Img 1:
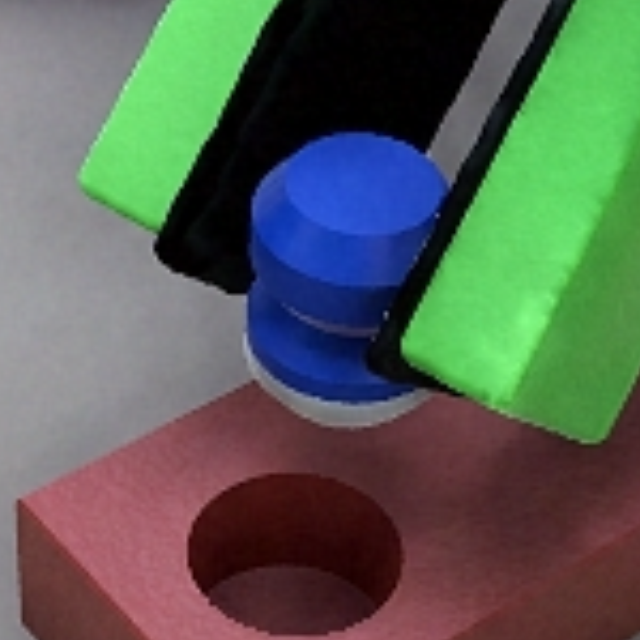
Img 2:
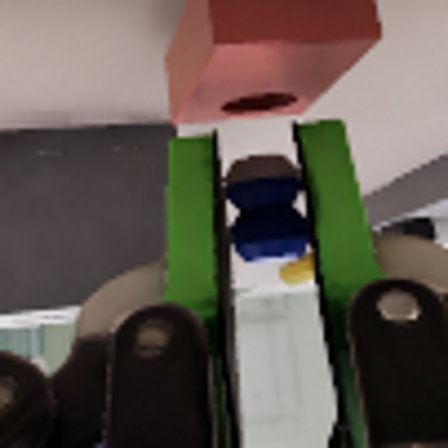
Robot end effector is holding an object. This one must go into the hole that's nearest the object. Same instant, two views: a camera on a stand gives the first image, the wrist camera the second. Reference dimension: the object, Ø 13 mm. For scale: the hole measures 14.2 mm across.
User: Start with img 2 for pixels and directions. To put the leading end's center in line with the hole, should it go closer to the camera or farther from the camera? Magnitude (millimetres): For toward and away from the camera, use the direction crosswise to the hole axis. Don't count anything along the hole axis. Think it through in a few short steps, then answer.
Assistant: Img 2: leading end at (258, 159), hole at (258, 103)
Img 1: leading end at (344, 375), hole at (295, 551)
Let g be the gap along the axis, d the offset away from img 2's camera, and s the offset to the right in img 2
s ≈ -1.5 mm
In img 2 it looks 9.1 mm out along the axis: 0.98 g + 0.22 d = 9.1
In img 1 it looks 11.5 mm out along the axis: 0.66 g - 0.62 d - 0.43 s = 11.5
Solving: g = 10.7 mm, d = -6.2 mm
Answer: Farther, 6.2 mm

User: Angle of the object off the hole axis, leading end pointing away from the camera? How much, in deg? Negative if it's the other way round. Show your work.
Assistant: If it were straight, the object would be seen about 80° from end-on
It's seen about 80° from end-on
Its tail end leans 80 - 80 = 0°
Answer: 0
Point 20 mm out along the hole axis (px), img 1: (312, 330)
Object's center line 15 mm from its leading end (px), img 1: (362, 196)
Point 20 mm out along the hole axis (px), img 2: (277, 219)
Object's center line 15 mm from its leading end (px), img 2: (273, 253)
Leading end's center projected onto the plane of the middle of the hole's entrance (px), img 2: (249, 97)
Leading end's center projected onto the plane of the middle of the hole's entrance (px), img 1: (334, 488)
